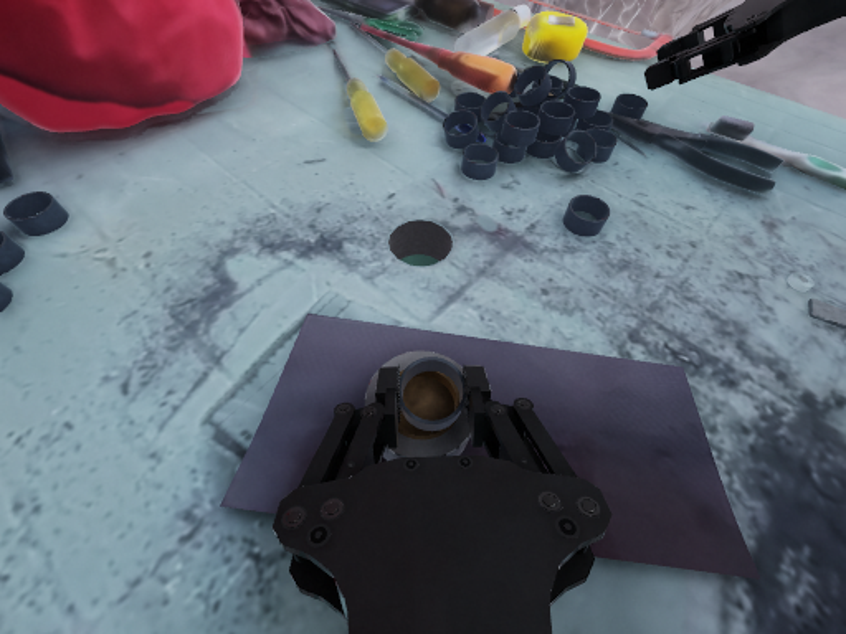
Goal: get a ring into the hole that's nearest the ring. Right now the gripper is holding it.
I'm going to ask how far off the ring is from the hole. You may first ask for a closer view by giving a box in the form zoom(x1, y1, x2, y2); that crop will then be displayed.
zoom(350, 330, 520, 500)
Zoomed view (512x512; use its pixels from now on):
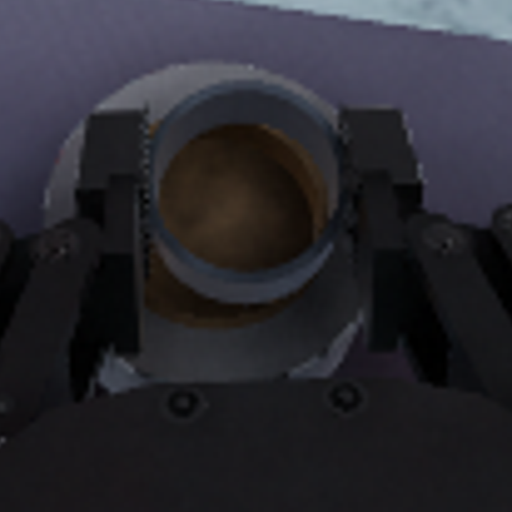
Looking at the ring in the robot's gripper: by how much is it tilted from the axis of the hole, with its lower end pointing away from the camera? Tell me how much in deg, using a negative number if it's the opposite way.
+7
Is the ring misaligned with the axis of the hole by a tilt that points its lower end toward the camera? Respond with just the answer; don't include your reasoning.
no
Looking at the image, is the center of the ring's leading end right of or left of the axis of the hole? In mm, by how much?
4.1 mm right
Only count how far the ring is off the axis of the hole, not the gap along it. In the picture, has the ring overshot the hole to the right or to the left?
It has overshot to the right.
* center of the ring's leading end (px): [243, 204]
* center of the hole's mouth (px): [215, 212]
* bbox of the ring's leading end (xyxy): [146, 112, 340, 303]
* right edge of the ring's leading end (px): [340, 214]
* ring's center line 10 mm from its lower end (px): [245, 186]
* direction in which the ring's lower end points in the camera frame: [-0.01, 0.46, 0.89]
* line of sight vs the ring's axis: 15°
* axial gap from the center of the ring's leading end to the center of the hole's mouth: 3.9 mm
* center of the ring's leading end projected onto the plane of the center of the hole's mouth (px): [242, 214]
